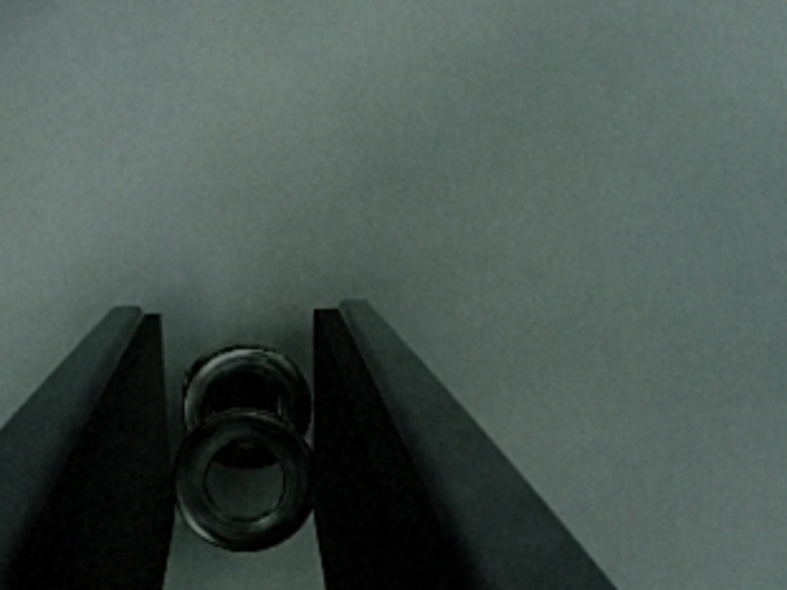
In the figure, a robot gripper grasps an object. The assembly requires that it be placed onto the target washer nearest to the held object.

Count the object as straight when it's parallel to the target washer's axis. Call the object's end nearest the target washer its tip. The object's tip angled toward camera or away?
away
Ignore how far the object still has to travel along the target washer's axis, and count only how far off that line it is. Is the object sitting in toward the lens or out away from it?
out
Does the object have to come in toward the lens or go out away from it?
in
